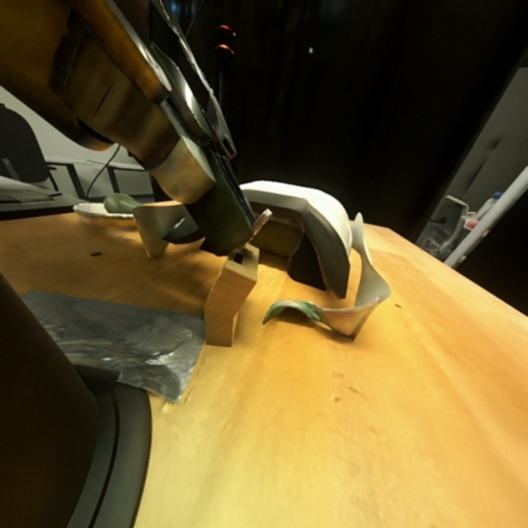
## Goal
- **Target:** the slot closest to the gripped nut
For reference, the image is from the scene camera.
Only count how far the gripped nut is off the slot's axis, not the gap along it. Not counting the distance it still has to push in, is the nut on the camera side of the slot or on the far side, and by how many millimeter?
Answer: On the far side, 3.2 mm.

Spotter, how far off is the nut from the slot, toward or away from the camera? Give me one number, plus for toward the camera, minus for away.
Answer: -3.2 mm

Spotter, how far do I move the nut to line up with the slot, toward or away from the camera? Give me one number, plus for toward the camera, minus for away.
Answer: +3.2 mm

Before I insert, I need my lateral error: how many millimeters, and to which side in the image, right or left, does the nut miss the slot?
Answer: 2.4 mm, left

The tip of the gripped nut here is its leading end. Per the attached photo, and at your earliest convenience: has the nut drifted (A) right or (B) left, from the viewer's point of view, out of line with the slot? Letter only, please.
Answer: B

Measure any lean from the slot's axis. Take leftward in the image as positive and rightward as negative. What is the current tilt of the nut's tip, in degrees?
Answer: 10°

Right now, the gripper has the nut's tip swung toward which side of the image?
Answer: Left

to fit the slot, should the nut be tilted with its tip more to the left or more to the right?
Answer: right

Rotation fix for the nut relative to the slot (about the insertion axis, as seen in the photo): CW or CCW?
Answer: CCW
